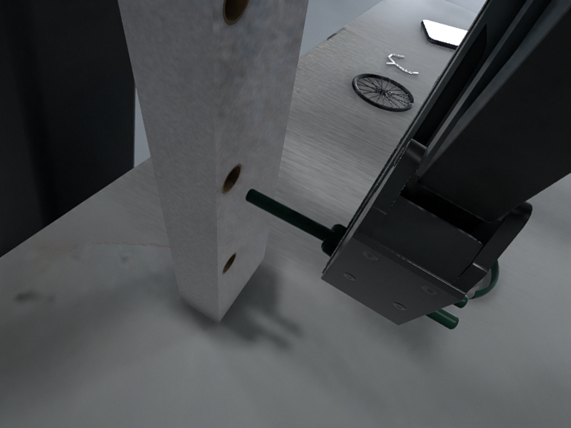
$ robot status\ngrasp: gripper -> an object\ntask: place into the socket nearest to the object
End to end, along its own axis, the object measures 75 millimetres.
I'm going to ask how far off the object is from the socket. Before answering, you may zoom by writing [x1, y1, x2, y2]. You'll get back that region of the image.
[190, 130, 330, 270]
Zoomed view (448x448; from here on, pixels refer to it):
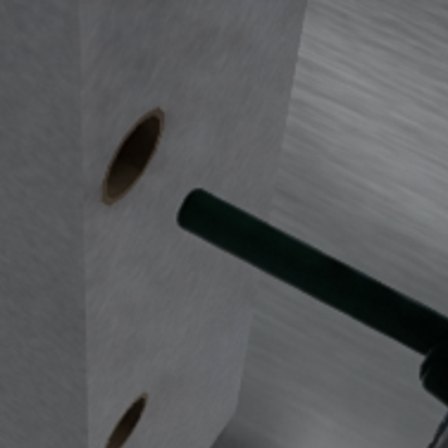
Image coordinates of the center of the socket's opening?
(133, 156)
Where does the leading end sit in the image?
(183, 203)
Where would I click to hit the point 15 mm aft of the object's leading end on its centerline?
(315, 278)
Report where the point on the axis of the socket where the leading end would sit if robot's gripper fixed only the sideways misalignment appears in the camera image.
(182, 184)
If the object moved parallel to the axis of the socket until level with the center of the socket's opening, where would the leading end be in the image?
(135, 177)
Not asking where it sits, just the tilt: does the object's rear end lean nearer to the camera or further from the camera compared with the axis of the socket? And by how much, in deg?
Further, 4°
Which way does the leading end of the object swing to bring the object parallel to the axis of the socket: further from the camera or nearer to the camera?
Further
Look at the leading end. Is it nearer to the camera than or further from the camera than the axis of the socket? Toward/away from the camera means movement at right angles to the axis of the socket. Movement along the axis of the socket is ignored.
Further
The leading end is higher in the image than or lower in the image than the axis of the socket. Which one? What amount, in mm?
Lower, 1.7 mm
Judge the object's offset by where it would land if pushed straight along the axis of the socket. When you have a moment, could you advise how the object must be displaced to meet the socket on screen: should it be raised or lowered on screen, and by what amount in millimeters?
Raised, 1.7 mm
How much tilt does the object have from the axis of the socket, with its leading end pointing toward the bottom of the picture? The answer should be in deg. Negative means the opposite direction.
0
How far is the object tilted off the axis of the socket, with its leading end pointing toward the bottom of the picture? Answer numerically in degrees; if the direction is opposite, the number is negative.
0
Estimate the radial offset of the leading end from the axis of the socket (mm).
3.8 mm
